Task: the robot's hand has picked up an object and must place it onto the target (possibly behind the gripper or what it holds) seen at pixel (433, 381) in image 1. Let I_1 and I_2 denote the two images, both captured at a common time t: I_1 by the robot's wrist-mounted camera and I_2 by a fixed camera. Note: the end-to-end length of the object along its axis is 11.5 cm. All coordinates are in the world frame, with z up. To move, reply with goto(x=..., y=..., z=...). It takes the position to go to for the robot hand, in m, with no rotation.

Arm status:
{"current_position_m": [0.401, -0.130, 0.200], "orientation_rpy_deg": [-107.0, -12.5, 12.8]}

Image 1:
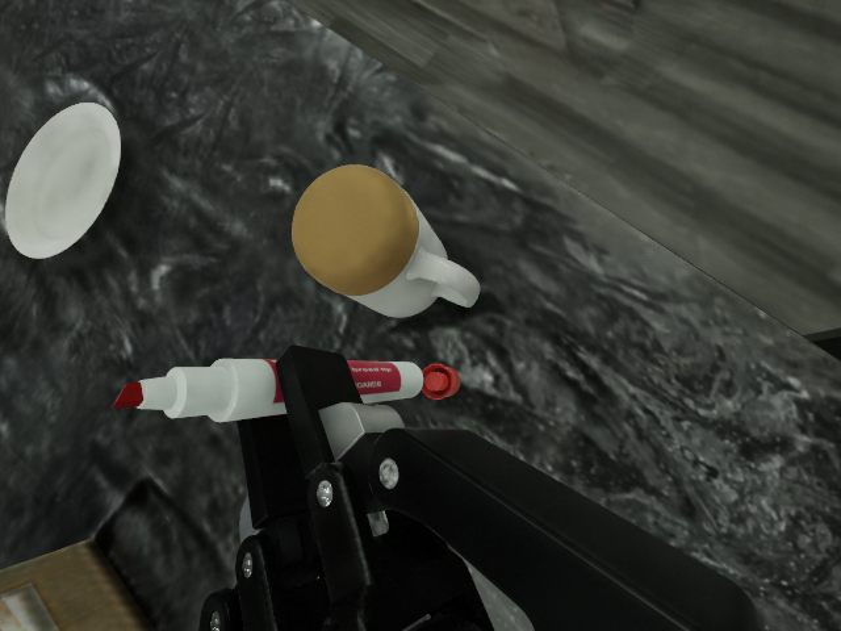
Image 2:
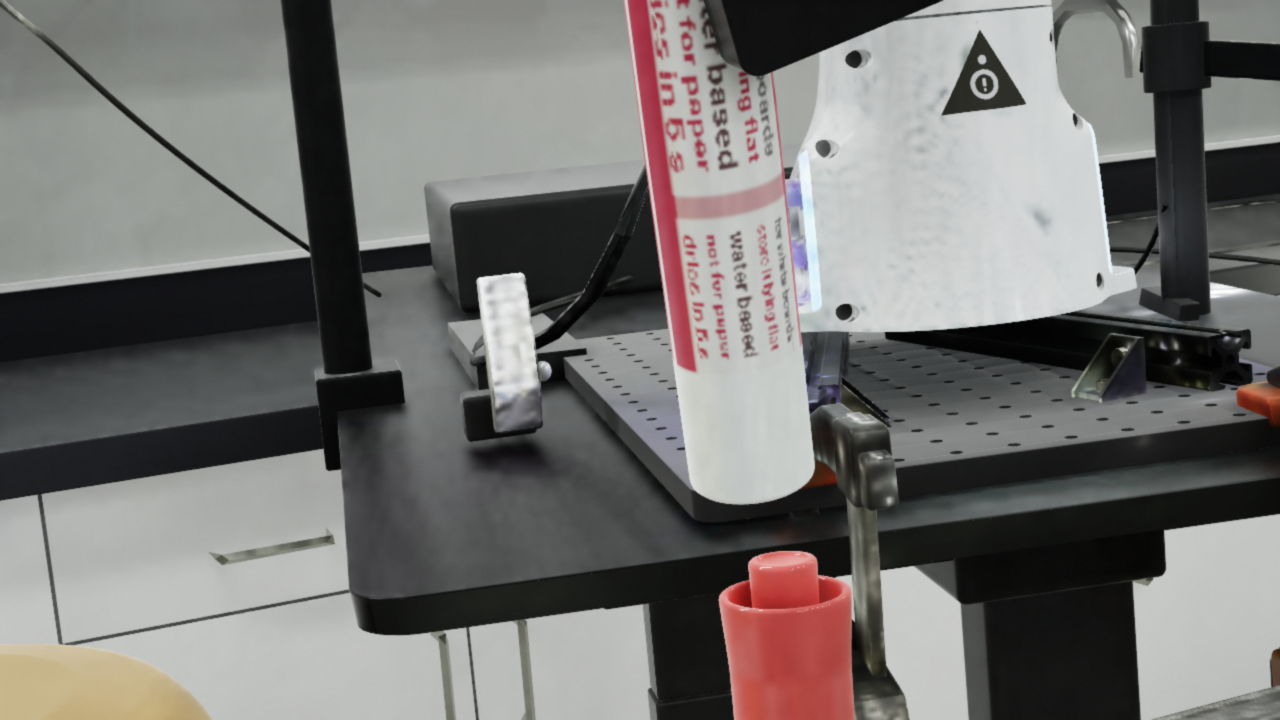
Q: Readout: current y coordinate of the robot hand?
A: -0.130
